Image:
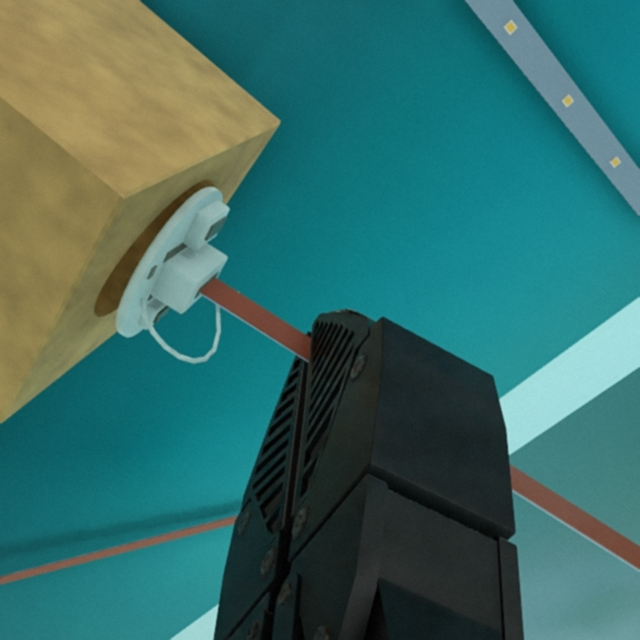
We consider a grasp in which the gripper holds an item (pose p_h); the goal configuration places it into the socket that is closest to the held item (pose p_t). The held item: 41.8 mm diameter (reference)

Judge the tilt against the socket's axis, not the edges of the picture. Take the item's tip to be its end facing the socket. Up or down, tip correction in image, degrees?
Up 7°
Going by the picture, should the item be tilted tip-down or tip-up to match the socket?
tip-up
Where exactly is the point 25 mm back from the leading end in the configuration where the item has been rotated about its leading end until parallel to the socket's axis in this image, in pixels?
[247, 325]
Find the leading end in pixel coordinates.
[167, 260]
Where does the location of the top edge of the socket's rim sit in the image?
[213, 182]
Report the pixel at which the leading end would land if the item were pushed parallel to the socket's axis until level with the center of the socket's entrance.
[154, 249]
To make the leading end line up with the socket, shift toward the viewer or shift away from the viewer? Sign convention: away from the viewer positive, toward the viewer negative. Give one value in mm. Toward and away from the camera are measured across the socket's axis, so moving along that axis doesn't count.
2.2
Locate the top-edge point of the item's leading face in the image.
[214, 188]
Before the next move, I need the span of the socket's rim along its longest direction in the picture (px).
177
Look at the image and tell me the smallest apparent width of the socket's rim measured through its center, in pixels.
38
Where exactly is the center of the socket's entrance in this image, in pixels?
[156, 249]
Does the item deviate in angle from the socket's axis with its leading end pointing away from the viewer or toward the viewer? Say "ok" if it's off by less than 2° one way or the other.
away
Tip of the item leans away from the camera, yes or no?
Yes
